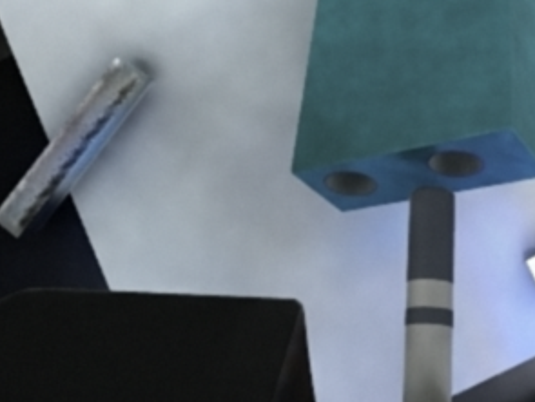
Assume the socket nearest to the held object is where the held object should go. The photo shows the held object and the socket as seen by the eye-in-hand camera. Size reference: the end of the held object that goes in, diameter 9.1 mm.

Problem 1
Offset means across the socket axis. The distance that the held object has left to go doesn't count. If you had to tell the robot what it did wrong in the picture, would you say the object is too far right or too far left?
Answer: I'd say it's too far left.

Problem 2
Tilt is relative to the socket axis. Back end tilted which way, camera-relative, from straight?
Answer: Away from the camera.

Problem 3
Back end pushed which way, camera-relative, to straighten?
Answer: Toward the camera.
